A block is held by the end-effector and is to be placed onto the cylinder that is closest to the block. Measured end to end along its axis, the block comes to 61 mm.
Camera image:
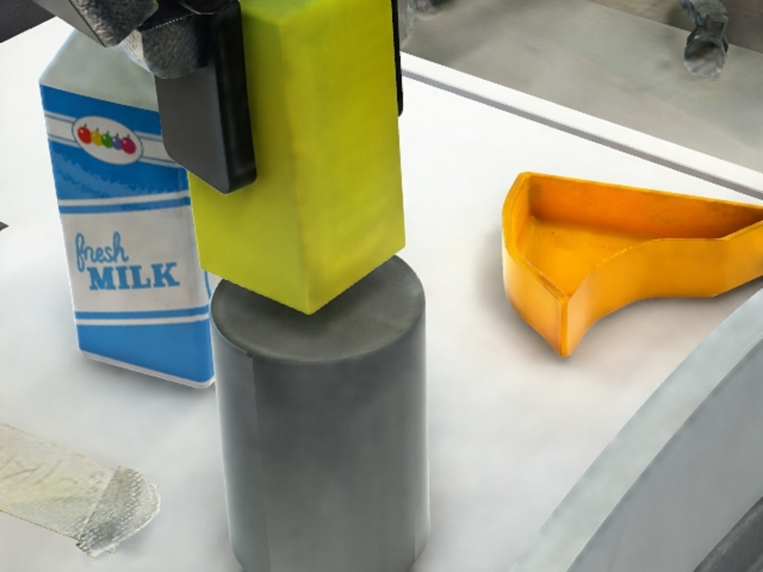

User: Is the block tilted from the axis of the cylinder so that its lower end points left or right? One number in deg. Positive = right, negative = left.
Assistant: 2
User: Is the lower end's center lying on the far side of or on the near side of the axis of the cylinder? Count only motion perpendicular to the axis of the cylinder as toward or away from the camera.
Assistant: Far side
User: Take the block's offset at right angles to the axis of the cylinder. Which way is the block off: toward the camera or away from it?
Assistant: Away from the camera, 3.1 mm.
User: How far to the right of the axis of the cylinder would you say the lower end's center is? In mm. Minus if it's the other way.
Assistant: -1.9
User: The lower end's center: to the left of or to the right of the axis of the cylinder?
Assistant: Left
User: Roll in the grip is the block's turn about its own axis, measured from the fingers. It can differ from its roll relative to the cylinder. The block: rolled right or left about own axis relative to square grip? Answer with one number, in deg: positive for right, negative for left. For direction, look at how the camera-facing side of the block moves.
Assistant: 11
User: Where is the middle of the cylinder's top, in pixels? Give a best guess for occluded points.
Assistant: (315, 298)
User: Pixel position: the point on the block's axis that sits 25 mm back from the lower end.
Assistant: (292, 148)
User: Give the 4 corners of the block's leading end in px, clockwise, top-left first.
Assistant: (198, 270), (297, 204), (408, 247), (310, 317)
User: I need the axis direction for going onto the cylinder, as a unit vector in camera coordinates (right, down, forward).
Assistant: [0.03, 0.83, 0.56]
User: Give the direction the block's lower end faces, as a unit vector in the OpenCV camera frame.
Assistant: [0.06, 0.83, 0.55]
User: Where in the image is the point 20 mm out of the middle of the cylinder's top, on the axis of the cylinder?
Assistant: (310, 212)
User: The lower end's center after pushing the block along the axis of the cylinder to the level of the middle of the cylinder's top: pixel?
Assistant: (305, 290)
